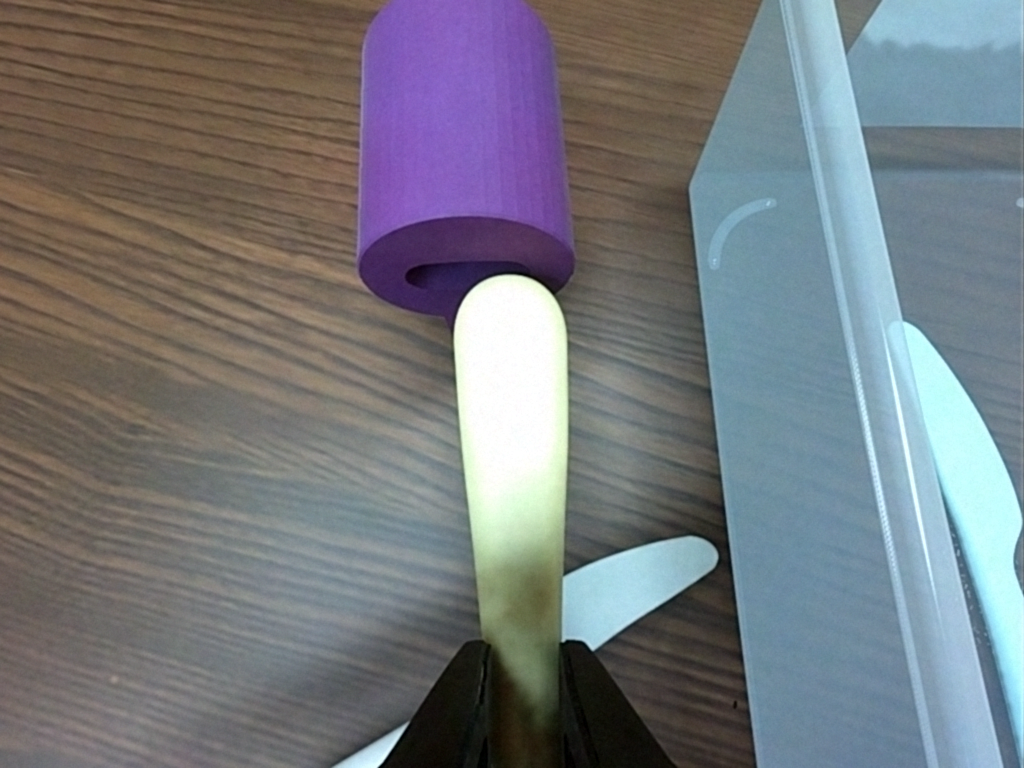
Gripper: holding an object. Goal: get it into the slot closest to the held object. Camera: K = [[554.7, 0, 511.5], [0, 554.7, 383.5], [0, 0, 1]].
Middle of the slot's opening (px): [468, 276]
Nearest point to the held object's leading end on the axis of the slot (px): [468, 286]
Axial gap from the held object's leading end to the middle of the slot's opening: 2.5 mm
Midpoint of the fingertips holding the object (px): [523, 674]
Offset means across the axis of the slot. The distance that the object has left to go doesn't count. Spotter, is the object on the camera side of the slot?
Yes
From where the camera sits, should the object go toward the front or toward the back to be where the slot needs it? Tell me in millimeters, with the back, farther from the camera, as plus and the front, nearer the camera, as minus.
+3.5 mm
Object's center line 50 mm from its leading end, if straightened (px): [521, 526]
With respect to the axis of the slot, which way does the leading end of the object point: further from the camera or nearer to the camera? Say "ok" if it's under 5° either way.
ok
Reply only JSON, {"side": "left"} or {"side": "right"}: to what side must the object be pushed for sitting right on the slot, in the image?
{"side": "left"}
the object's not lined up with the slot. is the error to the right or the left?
to the right
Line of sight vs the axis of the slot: 63°
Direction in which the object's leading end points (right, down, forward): [-0.05, -0.96, 0.29]
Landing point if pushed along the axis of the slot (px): [506, 266]
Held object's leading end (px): [507, 277]
